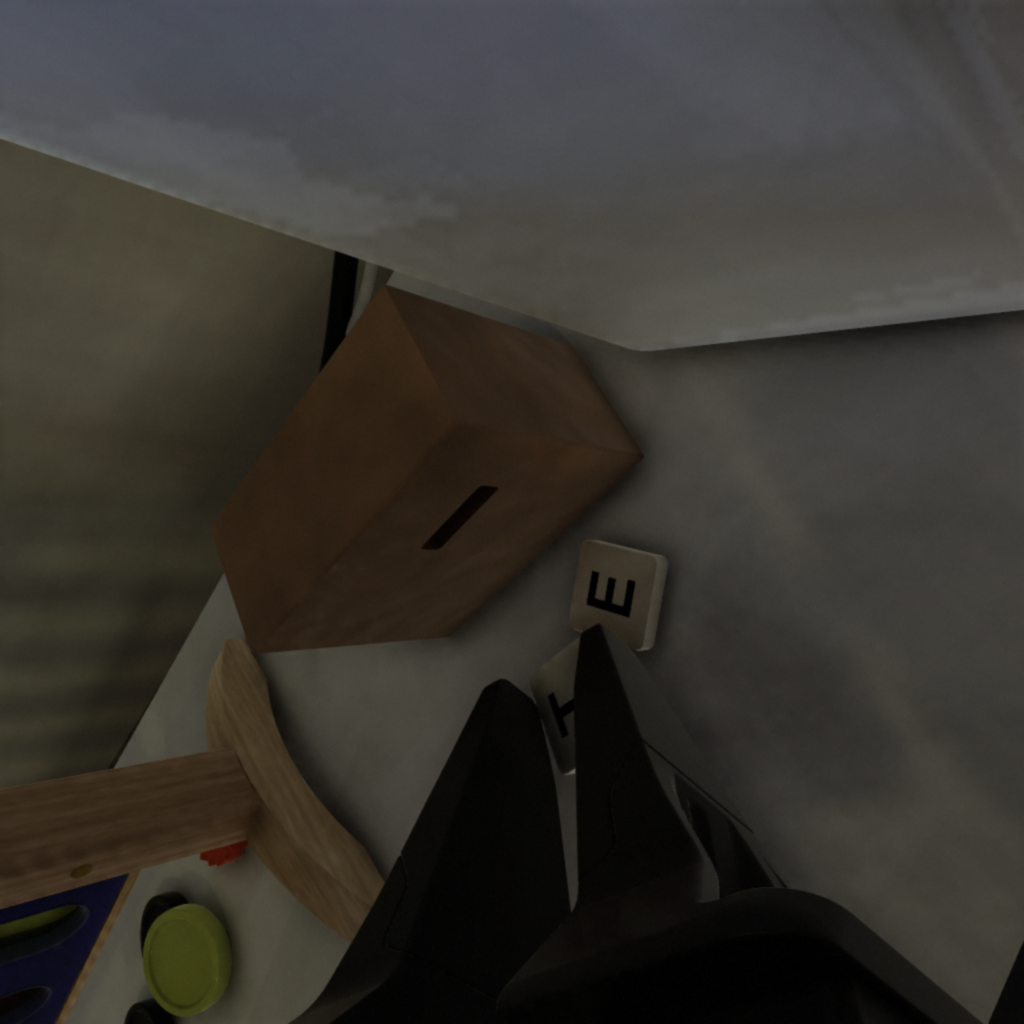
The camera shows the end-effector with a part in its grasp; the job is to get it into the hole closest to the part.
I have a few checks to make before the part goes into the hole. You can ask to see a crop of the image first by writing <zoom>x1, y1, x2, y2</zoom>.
<zoom>330, 460, 660, 790</zoom>
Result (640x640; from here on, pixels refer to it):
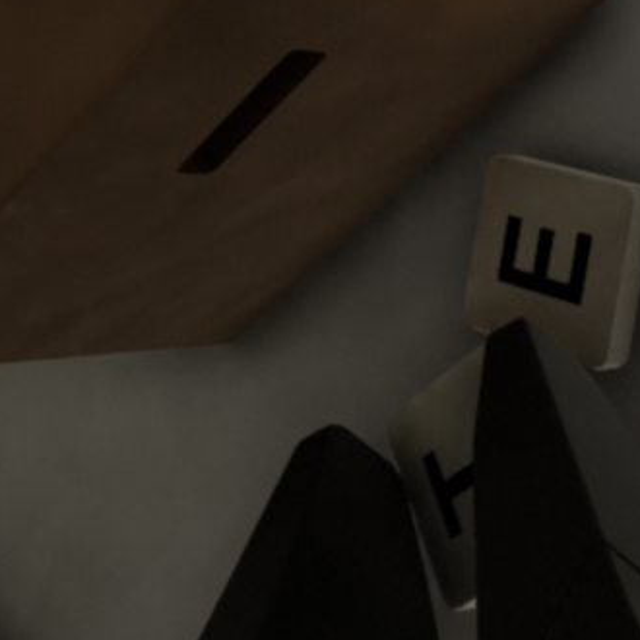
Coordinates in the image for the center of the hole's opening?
[249, 114]
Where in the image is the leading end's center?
[453, 374]
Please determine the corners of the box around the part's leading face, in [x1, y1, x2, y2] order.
[378, 326, 533, 420]
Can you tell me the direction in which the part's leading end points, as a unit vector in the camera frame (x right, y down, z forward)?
[-0.31, -0.84, 0.45]
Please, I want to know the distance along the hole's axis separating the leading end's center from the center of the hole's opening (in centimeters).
3.1 cm
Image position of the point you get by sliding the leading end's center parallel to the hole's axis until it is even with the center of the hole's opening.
[315, 111]
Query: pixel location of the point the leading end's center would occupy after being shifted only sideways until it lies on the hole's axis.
[386, 388]
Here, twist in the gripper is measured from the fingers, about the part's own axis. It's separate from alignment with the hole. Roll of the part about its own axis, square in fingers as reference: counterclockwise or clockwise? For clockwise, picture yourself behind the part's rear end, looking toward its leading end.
counterclockwise
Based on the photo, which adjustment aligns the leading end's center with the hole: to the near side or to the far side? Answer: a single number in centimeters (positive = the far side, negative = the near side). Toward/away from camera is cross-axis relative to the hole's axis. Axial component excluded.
-0.6
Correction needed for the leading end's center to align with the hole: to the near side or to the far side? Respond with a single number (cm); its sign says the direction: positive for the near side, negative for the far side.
0.6
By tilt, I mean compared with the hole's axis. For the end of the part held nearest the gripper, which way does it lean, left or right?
left
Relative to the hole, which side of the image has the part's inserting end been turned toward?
Right
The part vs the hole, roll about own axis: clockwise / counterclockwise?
counterclockwise
